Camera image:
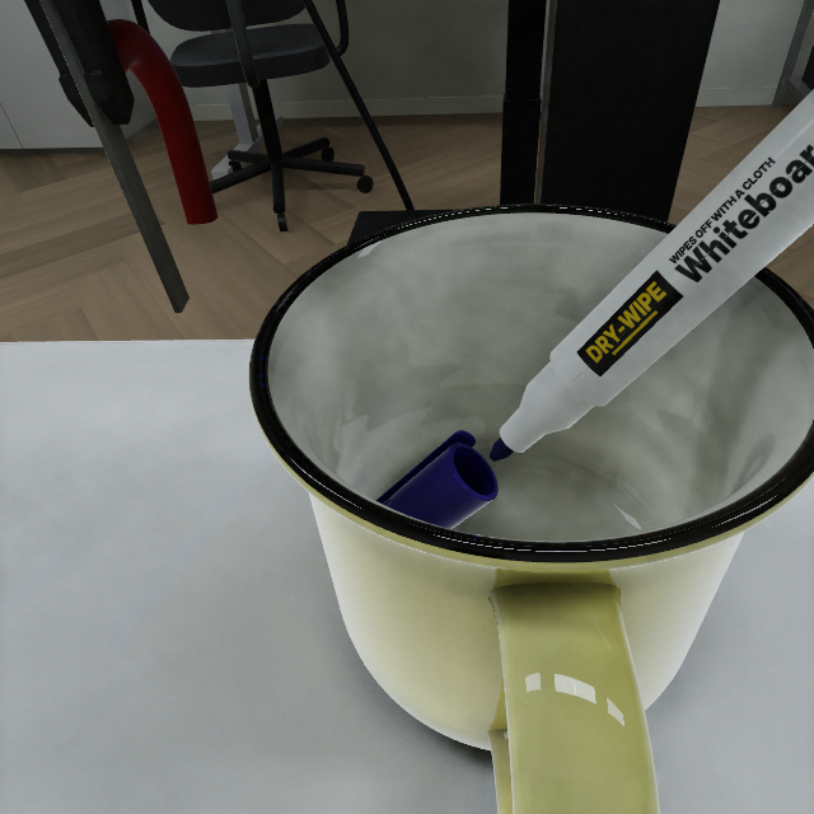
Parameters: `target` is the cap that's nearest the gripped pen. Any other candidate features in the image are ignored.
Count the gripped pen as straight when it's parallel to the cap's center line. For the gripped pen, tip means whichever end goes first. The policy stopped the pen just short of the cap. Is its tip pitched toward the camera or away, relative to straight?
Its tip is pitched away from the camera.
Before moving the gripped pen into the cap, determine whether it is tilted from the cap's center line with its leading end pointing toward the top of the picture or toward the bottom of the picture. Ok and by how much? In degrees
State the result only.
5° down
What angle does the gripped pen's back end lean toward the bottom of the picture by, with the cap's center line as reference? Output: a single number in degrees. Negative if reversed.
-5
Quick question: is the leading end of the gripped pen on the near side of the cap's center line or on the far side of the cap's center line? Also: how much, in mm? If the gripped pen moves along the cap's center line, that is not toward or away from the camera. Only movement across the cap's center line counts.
0.1 mm to the far side
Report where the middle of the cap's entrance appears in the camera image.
[474, 470]
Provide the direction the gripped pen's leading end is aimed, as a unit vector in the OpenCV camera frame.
[-0.53, 0.63, 0.57]
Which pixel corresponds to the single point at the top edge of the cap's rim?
[457, 448]
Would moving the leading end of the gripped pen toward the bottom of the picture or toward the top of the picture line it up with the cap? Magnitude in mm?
0.2 mm up
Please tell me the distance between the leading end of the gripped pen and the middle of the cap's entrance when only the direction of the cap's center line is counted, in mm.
5.4
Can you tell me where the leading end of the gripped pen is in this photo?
[491, 458]
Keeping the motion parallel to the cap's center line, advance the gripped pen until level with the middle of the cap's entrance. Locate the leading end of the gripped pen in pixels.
[475, 471]
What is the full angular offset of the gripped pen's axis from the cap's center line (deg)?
7
